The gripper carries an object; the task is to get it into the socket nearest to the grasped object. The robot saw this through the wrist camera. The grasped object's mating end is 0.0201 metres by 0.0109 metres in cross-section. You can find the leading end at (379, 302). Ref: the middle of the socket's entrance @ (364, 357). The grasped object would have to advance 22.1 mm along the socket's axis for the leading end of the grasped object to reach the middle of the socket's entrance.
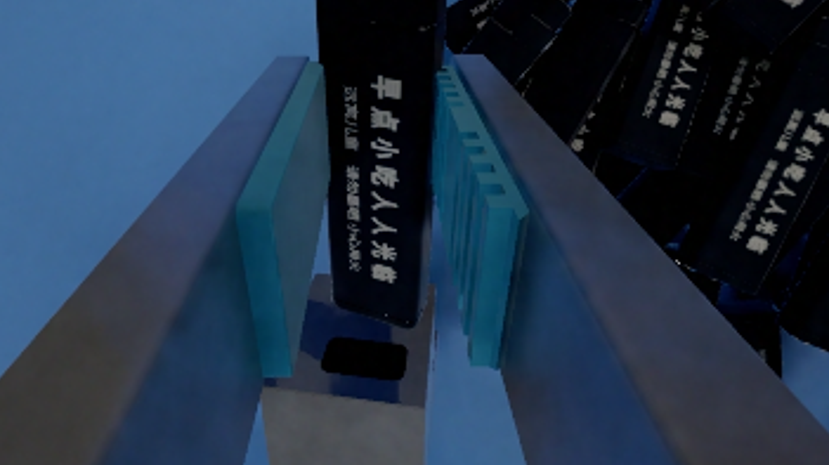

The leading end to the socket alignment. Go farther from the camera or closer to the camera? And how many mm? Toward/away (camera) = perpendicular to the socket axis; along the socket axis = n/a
6.6 mm farther

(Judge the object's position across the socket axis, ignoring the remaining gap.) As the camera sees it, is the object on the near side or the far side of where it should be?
the near side

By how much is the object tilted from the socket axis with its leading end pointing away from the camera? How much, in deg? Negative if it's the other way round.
6.0

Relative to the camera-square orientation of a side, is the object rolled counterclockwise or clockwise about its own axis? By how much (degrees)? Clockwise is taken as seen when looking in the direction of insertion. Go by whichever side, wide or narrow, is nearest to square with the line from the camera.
22.2° clockwise

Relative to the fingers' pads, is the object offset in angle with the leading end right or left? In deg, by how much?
0.5° left

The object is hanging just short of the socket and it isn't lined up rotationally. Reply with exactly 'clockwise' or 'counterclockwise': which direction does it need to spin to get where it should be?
counterclockwise

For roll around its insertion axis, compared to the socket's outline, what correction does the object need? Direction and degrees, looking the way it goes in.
Counterclockwise 12.9°

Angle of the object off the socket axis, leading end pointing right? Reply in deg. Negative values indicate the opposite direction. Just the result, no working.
-0.8

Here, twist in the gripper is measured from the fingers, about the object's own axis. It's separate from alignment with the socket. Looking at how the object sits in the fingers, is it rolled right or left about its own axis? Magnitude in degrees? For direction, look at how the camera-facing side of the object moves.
22.6° left

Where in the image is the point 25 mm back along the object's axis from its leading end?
(380, 208)

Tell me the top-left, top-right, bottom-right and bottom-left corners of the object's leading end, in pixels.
(349, 275), (429, 298), (414, 334), (328, 306)

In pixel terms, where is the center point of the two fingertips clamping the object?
(380, 116)

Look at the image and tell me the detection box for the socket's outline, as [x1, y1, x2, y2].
[317, 336, 408, 382]

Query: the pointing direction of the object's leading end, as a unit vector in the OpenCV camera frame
[0.00, 0.90, 0.44]

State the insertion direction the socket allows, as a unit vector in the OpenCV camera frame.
[0.01, 0.94, 0.35]

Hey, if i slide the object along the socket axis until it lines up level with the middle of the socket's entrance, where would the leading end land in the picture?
(380, 378)

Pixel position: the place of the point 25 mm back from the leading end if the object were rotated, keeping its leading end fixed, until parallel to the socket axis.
(377, 202)
